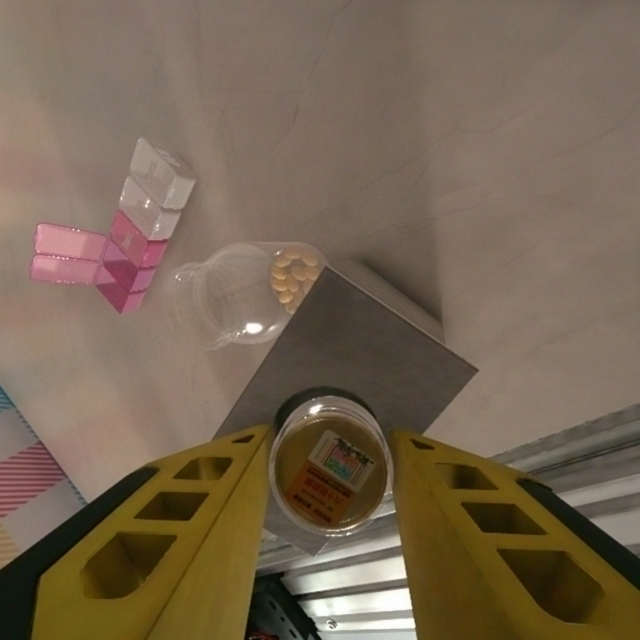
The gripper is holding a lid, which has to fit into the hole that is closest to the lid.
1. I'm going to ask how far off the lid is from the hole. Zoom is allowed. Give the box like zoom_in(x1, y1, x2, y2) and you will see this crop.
zoom_in(160, 330, 410, 580)
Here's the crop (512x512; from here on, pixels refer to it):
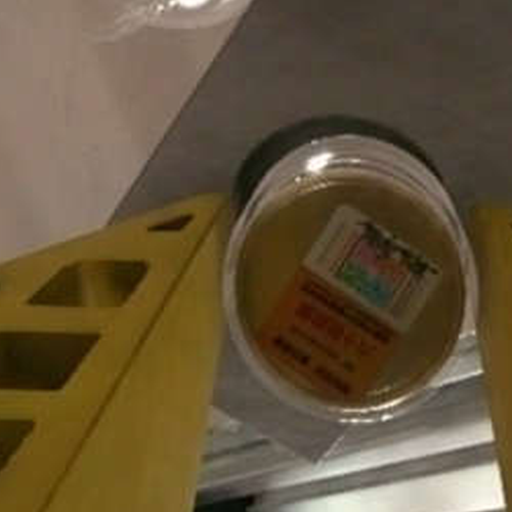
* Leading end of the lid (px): (350, 246)
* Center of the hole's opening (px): (338, 217)
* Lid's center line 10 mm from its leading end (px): (349, 274)
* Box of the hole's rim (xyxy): [228, 115, 450, 311]
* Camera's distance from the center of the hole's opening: 11.1 cm
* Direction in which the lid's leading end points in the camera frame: [0.07, 0.06, 1.00]
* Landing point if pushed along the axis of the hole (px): (350, 219)
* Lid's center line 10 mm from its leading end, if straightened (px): (350, 290)
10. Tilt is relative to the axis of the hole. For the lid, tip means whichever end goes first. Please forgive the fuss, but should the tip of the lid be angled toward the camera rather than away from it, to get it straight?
Yes
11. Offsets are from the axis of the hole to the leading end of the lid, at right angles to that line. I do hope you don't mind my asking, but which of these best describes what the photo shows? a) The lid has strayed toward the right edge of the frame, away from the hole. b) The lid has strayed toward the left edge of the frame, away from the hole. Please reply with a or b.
a
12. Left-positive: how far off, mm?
-2.4 mm
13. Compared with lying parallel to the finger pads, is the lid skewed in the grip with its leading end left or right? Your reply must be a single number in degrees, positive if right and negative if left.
1.4
